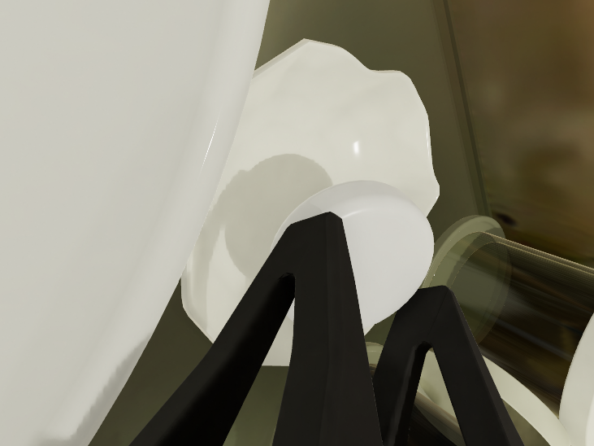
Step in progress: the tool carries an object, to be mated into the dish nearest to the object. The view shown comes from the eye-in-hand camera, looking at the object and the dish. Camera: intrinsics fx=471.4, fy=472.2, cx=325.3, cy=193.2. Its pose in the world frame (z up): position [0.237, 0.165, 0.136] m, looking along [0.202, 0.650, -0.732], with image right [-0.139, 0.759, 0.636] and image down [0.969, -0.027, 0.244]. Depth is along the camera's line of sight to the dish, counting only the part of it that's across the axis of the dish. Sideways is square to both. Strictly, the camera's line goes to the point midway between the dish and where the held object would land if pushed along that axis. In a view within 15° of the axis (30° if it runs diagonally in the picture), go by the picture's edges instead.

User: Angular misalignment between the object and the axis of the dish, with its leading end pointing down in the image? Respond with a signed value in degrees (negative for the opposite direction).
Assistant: -21

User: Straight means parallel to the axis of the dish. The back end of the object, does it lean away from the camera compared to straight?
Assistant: No

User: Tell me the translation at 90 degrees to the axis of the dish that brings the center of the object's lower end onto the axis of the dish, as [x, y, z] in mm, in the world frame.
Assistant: [-5.3, 5.5, 0.0]

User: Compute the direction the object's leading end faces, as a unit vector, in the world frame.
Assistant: [-0.28, 0.27, -0.92]

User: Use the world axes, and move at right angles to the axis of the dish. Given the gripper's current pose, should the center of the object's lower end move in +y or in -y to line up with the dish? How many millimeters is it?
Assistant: +y, 6 mm

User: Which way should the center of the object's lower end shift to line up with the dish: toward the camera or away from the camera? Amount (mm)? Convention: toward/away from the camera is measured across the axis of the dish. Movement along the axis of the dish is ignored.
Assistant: Away, 3 mm

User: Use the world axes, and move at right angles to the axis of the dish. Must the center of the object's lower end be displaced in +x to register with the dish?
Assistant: No

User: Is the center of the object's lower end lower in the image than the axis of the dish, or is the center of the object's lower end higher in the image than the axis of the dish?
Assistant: Lower

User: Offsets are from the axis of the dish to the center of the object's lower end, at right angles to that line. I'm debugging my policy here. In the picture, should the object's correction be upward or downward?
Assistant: Upward

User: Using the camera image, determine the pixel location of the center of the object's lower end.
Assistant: x=343, y=246

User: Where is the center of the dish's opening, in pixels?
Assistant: x=335, y=215

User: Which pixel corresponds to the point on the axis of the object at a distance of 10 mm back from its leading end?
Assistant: x=358, y=268

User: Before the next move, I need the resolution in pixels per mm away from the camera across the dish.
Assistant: 2.4

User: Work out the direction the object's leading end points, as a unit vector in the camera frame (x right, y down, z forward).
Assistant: [-0.34, -0.50, 0.80]

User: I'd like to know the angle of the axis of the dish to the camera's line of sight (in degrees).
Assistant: 45°

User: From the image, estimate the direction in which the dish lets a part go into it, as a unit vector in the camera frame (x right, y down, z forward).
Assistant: [-0.64, -0.24, 0.73]

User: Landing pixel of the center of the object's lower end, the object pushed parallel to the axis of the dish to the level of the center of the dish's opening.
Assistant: x=318, y=233

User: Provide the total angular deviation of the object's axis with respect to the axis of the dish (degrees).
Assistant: 23°
